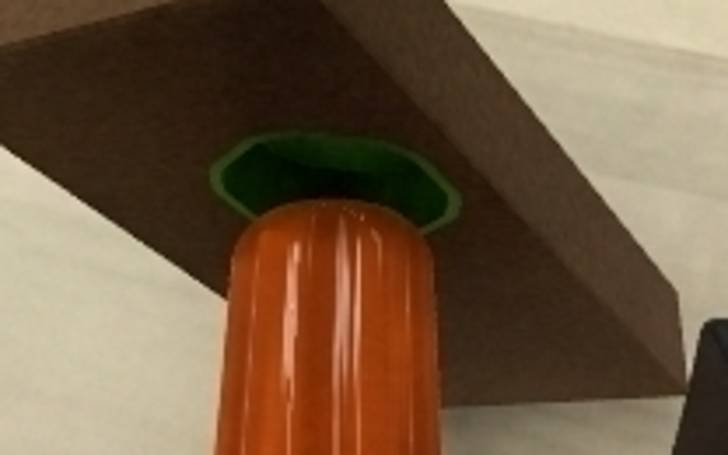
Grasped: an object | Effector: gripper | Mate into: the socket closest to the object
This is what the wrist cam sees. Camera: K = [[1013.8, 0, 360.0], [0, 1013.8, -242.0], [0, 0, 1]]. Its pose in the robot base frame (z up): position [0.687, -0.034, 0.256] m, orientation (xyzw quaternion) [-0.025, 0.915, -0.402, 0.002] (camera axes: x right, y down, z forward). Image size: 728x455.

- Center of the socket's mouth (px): (334, 193)
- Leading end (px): (333, 225)
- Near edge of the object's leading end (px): (338, 189)
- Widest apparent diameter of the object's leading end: 166 px
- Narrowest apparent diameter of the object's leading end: 66 px
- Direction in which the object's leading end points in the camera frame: [0.01, -0.69, 0.72]
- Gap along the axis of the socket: 3.2 mm
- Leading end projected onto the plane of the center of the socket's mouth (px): (336, 203)
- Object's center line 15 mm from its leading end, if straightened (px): (320, 333)
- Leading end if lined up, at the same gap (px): (331, 214)
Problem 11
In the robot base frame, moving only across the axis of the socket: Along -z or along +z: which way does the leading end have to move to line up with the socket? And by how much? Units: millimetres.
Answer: 3.6 mm +z
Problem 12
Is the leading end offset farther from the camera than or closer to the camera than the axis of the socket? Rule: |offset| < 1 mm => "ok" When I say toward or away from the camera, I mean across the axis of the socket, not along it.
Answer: Farther
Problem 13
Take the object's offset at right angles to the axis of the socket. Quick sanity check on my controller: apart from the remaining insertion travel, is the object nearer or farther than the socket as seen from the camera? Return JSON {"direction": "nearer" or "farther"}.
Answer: {"direction": "farther"}
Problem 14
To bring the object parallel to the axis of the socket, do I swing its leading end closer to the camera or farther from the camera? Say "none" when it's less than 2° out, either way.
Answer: none
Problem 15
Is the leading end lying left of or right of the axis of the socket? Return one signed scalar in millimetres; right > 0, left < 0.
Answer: 0.5
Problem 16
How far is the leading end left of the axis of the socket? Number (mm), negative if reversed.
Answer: -0.5
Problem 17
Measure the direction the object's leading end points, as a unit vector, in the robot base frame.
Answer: [0.04, -1.00, 0.02]
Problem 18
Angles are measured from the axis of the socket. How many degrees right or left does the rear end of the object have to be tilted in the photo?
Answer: 6° left.
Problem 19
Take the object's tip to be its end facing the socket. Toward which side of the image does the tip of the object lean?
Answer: Left
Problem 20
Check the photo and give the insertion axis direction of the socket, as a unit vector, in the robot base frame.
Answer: [-0.05, -1.00, 0.00]
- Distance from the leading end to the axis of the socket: 3.6 mm
